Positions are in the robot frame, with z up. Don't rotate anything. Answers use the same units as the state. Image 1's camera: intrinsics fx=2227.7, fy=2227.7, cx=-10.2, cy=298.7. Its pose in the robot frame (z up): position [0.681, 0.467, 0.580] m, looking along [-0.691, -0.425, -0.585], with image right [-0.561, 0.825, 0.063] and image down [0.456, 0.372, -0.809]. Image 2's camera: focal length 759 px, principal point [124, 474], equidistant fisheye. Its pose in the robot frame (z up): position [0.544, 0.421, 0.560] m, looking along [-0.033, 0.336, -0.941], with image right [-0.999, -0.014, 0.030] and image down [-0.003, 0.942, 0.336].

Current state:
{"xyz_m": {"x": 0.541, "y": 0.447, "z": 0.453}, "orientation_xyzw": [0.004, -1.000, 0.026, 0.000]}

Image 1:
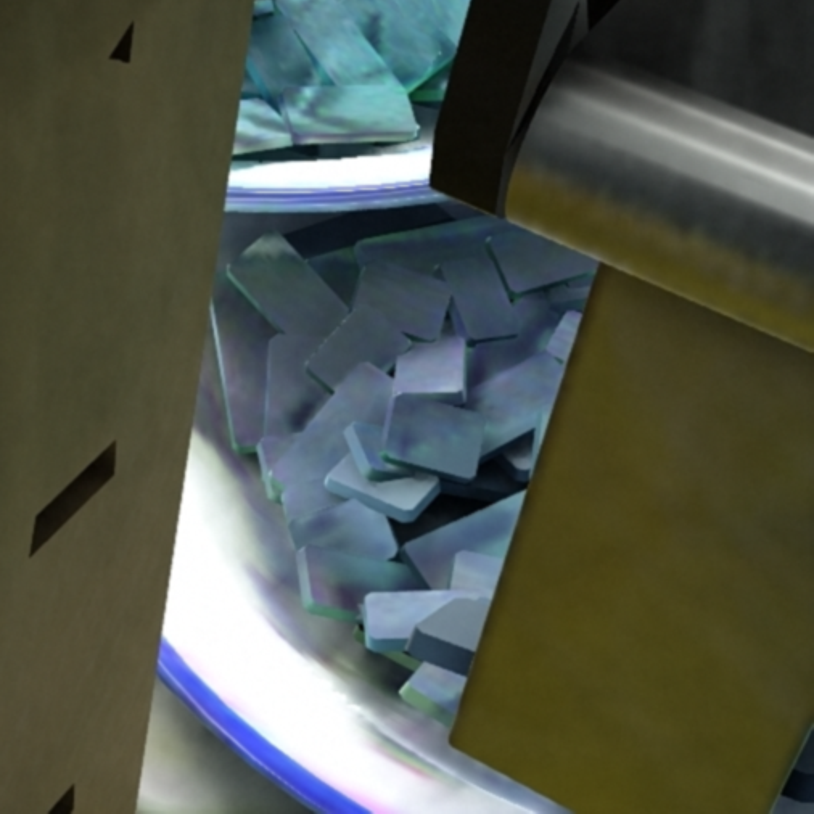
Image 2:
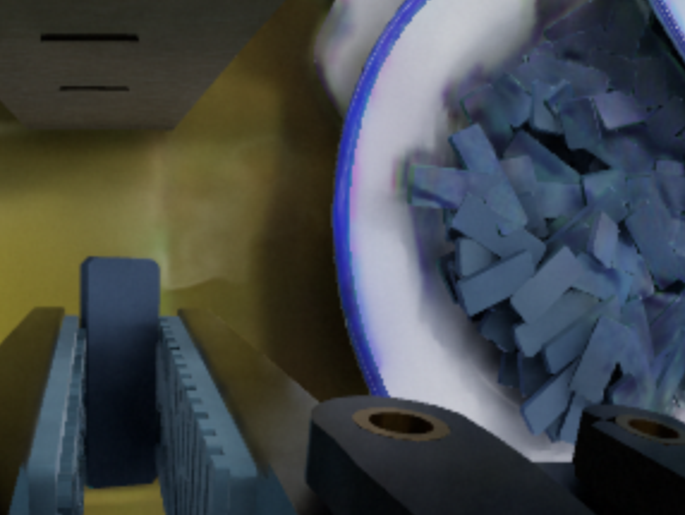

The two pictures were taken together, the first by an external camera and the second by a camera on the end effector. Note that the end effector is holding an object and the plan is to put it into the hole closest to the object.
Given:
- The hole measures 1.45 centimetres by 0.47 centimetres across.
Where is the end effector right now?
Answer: {"x": 0.541, "y": 0.447, "z": 0.453}

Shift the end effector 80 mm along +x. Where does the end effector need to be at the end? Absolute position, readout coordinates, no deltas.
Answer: {"x": 0.621, "y": 0.447, "z": 0.453}

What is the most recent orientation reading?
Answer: [0.004, -1.000, 0.026, 0.000]
